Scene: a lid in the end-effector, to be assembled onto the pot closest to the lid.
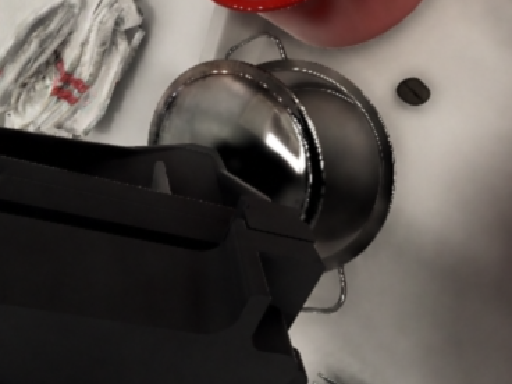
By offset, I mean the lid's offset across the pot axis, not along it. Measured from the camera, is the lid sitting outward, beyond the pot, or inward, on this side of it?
Outward

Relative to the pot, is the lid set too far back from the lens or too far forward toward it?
Too far back from the lens, 19 mm.

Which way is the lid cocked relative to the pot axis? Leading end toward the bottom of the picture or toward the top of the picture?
up

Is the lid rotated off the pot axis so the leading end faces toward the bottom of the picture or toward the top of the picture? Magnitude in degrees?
7° up
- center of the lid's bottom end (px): (220, 165)
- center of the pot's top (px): (272, 165)
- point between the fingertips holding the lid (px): (196, 166)
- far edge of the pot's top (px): (193, 174)
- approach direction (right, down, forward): [0.63, 0.01, 0.78]
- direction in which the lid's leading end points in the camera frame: [0.60, -0.10, 0.79]
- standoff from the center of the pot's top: 15 mm
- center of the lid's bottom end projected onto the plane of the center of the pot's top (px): (238, 163)
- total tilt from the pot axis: 7°
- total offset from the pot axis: 19 mm
